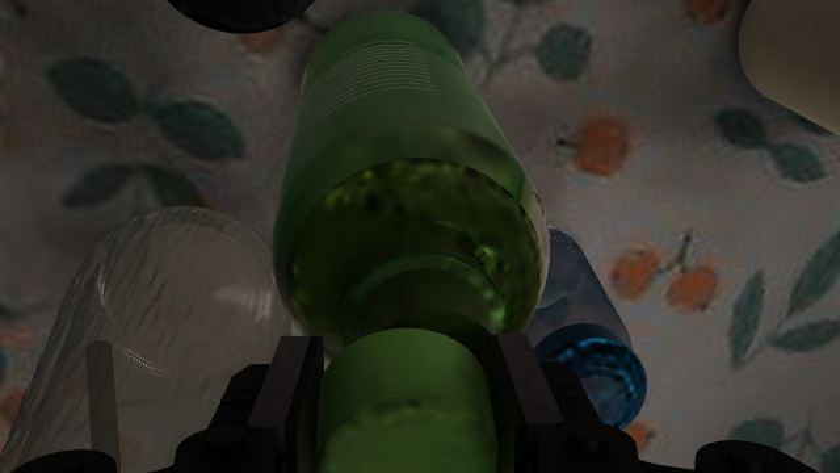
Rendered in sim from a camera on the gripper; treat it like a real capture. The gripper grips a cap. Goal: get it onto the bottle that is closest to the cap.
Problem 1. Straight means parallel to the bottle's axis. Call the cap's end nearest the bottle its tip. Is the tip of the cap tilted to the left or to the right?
The tip is tilted to the right.
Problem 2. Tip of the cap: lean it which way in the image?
Left
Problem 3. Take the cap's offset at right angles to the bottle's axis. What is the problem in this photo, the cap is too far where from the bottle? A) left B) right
A
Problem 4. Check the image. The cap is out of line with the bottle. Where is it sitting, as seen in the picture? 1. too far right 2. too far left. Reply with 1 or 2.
2
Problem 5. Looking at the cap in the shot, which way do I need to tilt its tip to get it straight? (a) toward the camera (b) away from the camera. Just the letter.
b
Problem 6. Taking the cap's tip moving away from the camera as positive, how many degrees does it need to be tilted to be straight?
7°
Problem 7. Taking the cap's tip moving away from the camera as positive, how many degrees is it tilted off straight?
-7°
